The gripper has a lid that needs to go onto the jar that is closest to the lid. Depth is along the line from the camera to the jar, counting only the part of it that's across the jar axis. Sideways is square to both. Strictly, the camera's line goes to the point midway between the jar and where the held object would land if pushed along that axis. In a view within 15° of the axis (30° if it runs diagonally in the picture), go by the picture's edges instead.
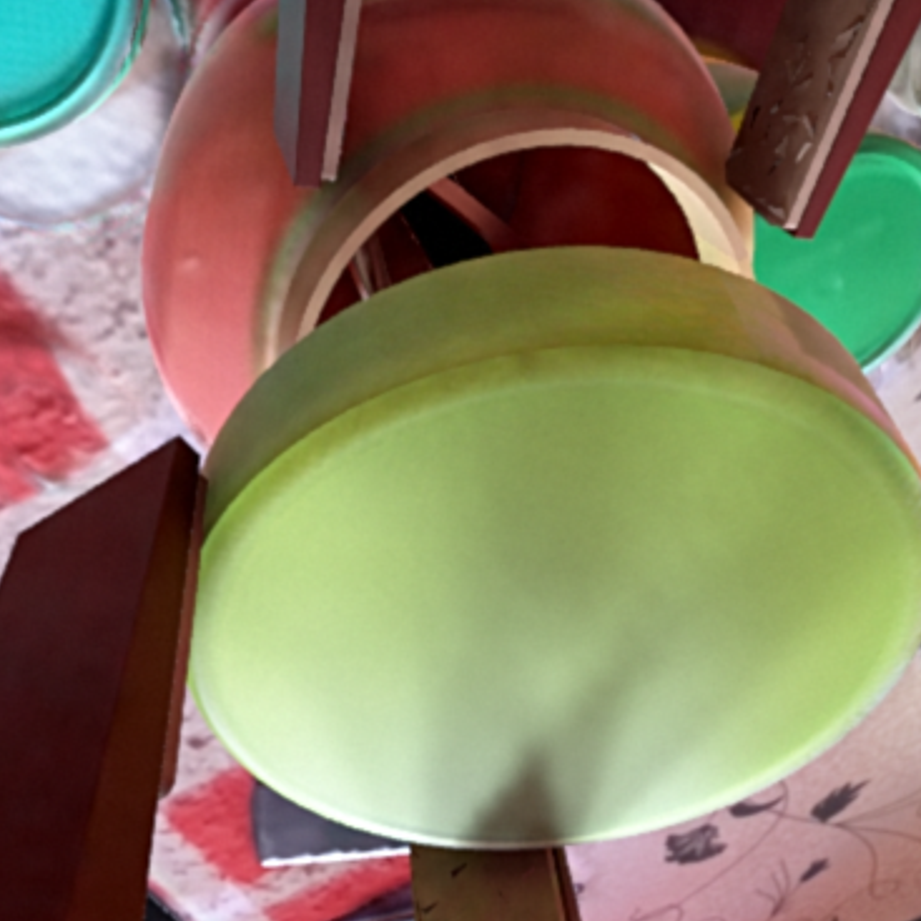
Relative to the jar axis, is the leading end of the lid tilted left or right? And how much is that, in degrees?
right, 14°
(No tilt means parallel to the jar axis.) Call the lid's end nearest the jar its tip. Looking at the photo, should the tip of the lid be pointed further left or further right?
It should be pointed further left.
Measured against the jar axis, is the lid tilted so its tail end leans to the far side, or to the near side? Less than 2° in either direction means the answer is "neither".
neither
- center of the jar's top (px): (530, 387)
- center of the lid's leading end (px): (535, 561)
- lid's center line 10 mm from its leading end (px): (546, 622)
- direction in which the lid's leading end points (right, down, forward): [-0.03, -0.70, 0.71]
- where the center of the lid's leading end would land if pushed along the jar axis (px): (439, 400)
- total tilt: 15°
